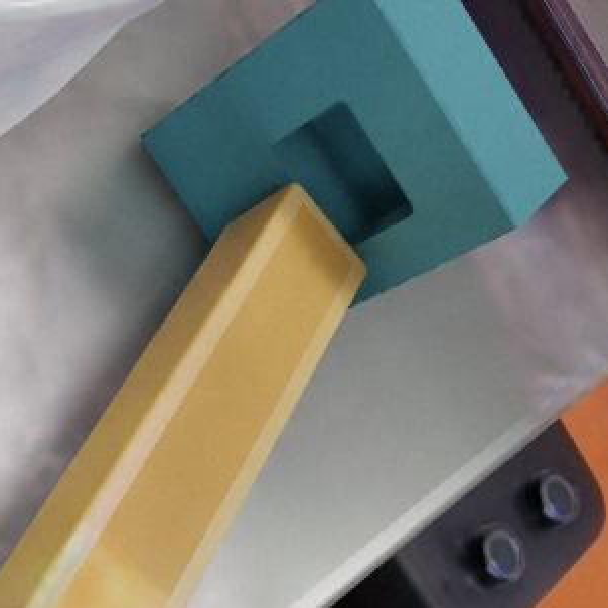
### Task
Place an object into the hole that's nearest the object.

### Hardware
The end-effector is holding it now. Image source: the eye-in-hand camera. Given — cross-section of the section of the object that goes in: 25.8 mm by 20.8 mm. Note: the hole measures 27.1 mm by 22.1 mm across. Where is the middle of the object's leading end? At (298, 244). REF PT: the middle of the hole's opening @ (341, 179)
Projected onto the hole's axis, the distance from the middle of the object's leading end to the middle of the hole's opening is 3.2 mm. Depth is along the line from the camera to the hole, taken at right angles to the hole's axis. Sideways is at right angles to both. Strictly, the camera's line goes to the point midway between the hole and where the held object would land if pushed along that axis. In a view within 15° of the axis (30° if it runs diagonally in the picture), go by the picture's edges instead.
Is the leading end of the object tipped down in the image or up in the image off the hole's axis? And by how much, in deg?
11° up
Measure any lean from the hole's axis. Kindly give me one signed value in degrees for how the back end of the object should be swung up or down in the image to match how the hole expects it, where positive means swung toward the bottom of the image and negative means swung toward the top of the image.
-11°
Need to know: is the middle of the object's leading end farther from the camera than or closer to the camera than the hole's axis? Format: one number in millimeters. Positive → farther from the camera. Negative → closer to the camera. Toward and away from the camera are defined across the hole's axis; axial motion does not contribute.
17
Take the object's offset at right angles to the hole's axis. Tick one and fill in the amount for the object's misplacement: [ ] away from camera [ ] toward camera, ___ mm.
Away from camera, 17 mm
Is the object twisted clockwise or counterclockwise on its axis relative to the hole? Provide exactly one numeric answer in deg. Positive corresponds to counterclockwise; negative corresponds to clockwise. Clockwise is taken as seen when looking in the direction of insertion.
0
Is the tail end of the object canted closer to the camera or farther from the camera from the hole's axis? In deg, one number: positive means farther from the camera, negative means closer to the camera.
-6
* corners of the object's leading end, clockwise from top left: (227, 222), (297, 176), (371, 266), (299, 306)
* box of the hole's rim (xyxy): [269, 97, 416, 254]
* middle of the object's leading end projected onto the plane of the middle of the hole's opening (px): (306, 237)
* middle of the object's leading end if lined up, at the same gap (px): (333, 186)
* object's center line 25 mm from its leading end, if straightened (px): (233, 302)
